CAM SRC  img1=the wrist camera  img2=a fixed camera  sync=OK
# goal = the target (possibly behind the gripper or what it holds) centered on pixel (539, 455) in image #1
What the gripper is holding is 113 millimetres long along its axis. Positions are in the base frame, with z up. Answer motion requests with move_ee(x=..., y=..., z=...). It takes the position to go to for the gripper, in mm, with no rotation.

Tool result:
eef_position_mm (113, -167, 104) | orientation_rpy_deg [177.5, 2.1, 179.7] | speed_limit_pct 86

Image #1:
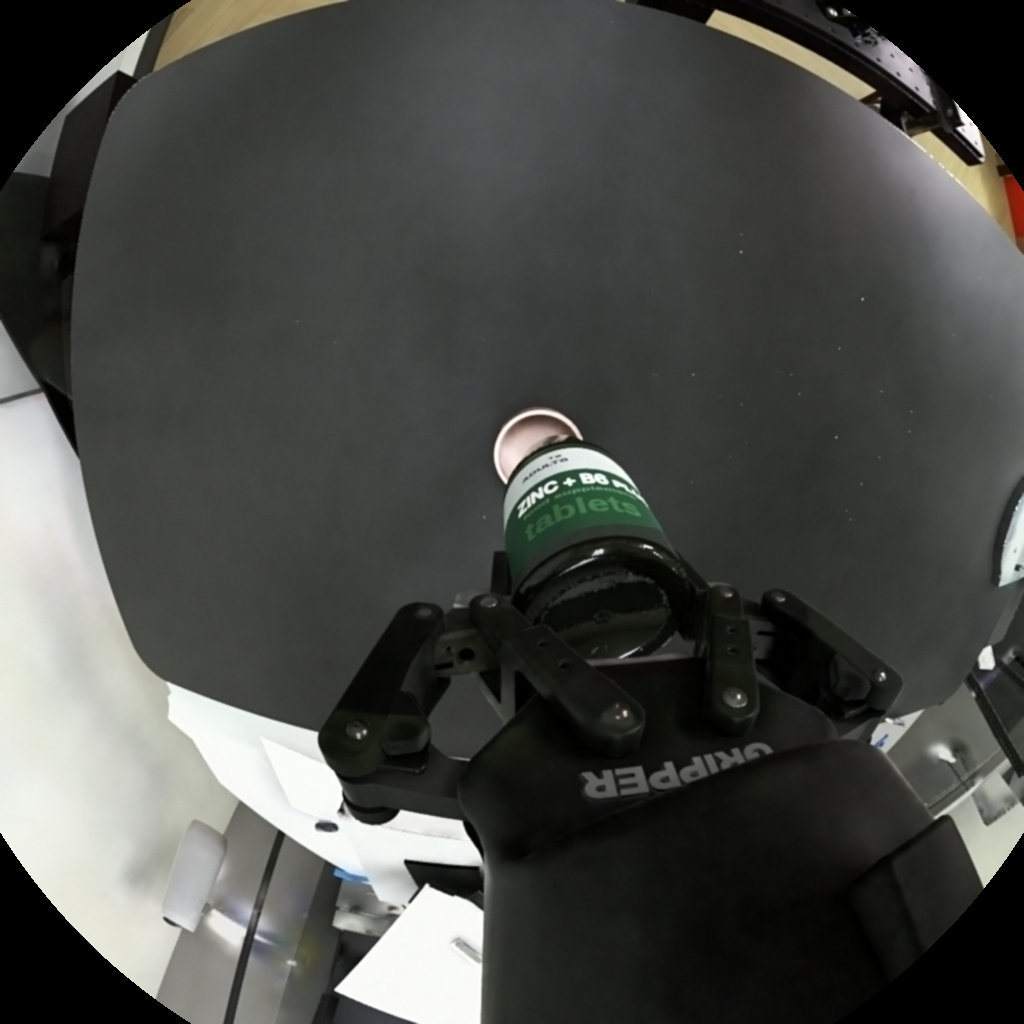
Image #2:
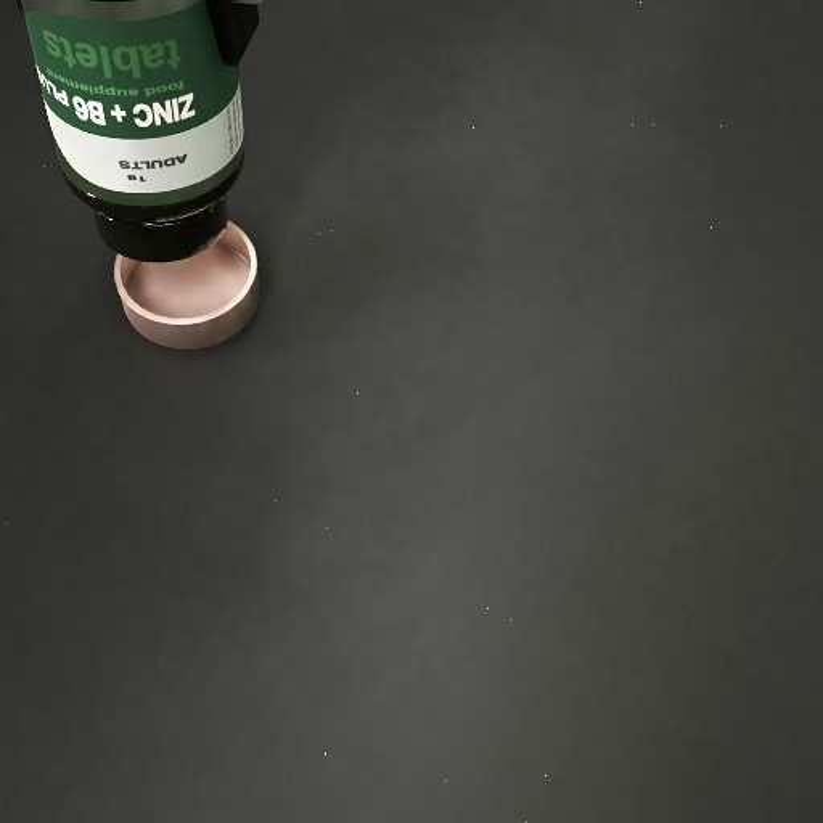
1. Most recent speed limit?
86%

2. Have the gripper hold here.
move_ee(x=113, y=-167, z=104)
